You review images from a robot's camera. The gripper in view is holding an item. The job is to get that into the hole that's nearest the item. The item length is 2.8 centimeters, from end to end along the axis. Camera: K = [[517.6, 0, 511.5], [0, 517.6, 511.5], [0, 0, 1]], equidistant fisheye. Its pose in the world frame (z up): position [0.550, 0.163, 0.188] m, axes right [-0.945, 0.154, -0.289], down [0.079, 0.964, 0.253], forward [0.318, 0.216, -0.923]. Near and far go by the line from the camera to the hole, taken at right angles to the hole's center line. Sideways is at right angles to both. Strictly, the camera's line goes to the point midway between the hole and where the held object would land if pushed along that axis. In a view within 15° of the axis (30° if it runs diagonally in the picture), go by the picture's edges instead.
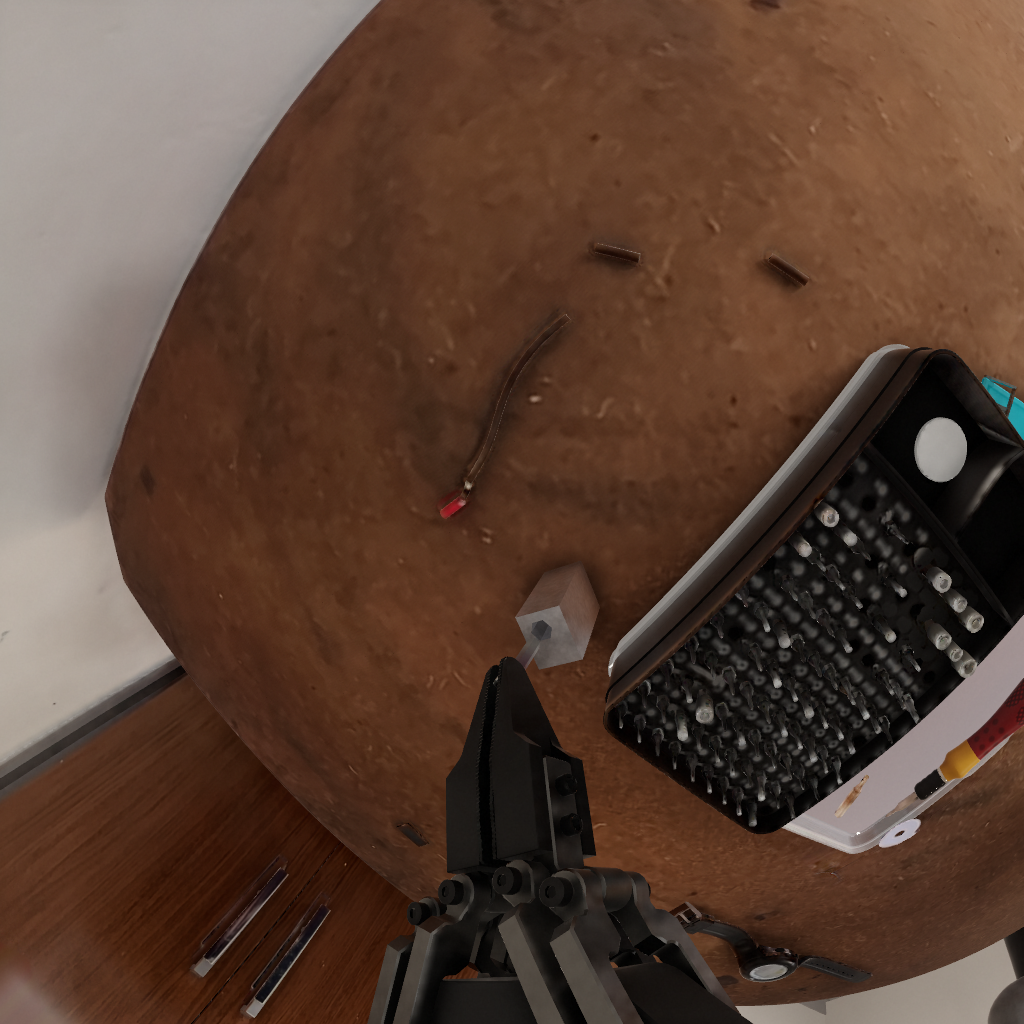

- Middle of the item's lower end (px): (533, 643)

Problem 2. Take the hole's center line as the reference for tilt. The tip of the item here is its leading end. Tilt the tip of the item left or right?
Left

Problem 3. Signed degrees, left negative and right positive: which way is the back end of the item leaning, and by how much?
-3°
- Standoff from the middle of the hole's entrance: 2.9 mm

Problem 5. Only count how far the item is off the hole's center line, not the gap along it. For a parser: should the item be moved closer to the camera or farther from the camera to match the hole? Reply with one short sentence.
It should be moved closer to the camera.
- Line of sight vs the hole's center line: 31 degrees
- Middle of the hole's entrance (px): (541, 630)
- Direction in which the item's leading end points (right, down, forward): [0.34, -0.23, 0.91]

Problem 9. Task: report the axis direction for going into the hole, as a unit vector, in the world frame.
[0.00, 0.00, -1.00]
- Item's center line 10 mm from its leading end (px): (524, 658)

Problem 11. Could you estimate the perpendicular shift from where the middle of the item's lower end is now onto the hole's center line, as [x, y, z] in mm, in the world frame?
[-2.3, -3.4, 0.0]
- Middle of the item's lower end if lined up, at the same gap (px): (539, 634)

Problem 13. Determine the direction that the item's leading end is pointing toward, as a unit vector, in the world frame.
[-0.05, 0.02, -1.00]
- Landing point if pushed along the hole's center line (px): (536, 639)

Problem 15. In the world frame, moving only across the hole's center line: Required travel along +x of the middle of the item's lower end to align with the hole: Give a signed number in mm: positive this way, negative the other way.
-2.3
